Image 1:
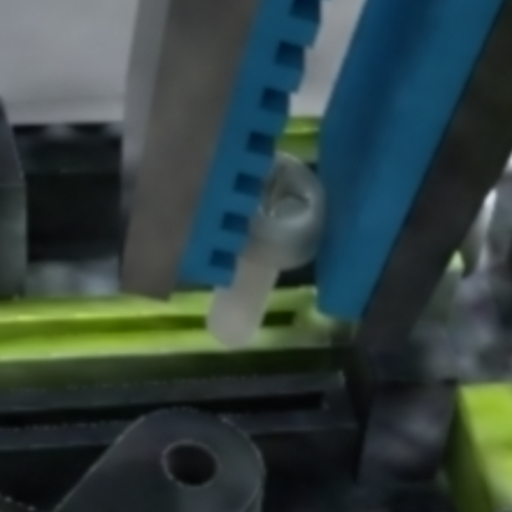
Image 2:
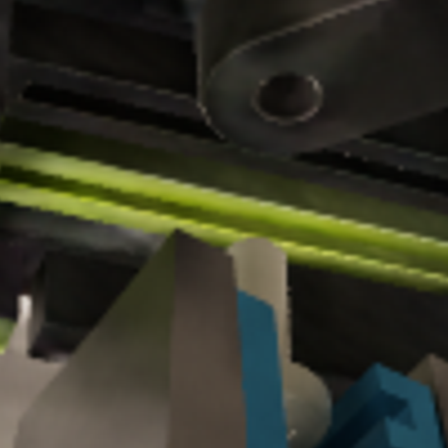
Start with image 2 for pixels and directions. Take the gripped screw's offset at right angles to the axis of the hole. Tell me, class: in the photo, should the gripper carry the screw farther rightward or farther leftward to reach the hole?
It should carry it farther rightward.
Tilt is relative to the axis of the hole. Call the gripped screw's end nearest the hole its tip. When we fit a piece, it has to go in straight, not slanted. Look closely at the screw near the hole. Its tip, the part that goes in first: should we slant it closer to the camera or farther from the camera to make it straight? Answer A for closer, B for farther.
A
